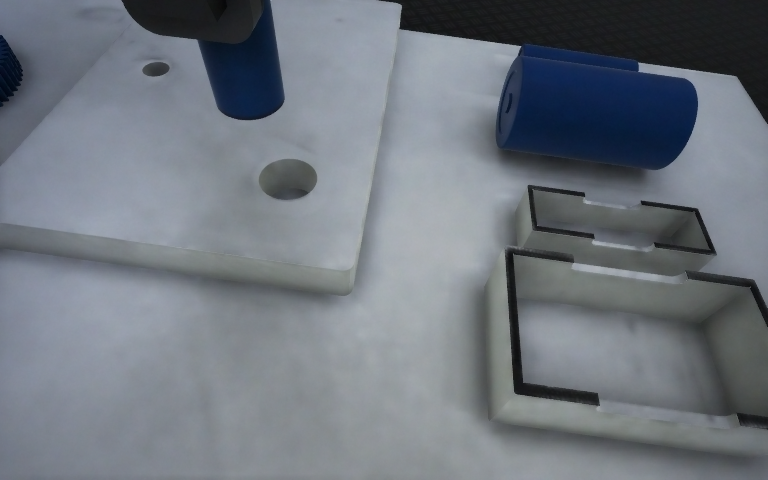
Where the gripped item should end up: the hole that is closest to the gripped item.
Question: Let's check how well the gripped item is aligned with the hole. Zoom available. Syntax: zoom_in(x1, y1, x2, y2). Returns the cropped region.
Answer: zoom_in(110, 0, 390, 280)
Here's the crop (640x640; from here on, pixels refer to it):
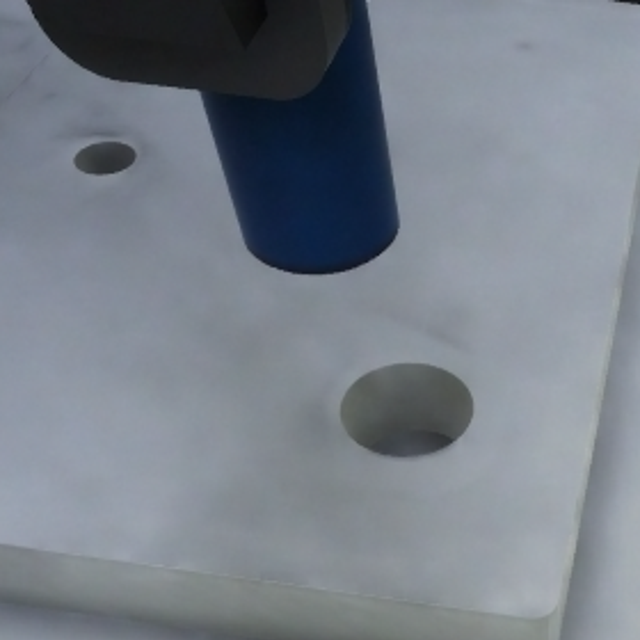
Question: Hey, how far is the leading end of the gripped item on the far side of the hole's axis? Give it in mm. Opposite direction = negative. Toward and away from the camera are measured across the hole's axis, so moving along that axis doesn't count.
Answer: -6.1
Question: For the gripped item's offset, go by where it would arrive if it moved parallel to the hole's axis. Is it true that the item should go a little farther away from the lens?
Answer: Yes
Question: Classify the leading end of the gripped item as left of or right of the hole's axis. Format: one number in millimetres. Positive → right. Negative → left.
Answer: -6.5
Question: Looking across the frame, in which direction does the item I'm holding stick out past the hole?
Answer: To the left.
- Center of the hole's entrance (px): (407, 407)
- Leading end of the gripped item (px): (322, 229)
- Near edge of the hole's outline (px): (415, 455)
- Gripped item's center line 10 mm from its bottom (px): (302, 140)
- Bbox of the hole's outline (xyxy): [340, 362, 472, 456]
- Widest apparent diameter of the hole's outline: 132 px
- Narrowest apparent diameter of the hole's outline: 92 px
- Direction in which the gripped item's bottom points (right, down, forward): [-0.05, 0.60, 0.80]
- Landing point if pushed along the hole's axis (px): (361, 447)
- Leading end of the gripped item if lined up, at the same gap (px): (380, 190)
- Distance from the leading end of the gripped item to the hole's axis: 8.9 mm
